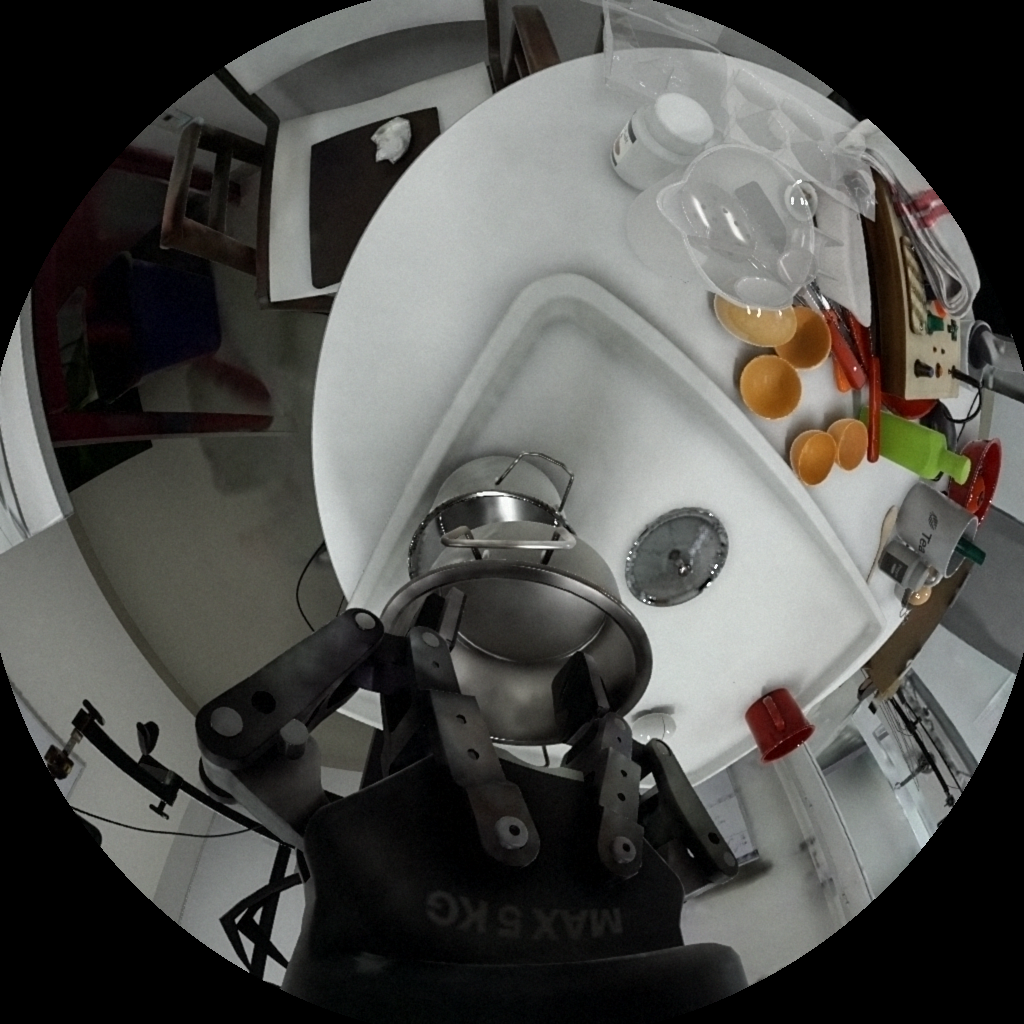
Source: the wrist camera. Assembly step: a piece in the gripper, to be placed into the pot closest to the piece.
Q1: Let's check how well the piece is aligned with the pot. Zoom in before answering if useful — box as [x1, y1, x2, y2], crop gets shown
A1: [310, 350, 680, 720]
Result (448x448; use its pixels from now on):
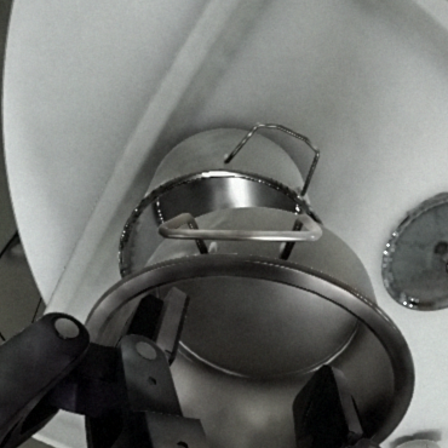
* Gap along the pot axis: 33.8 mm
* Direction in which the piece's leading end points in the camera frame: [0.13, -0.42, 0.90]
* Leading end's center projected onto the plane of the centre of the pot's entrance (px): [254, 255]
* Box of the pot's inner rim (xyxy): [124, 179, 324, 341]
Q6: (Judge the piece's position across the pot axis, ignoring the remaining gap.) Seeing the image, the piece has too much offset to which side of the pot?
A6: The right
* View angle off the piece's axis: 40 degrees
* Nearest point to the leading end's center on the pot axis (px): [221, 322]
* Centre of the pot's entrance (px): [223, 270]
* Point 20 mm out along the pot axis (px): [222, 299]
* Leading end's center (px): [257, 305]
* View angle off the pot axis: 36 degrees
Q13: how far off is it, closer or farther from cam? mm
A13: closer, 8.2 mm
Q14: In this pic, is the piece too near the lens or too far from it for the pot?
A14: Too near
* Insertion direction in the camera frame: [-0.01, -0.44, 0.90]
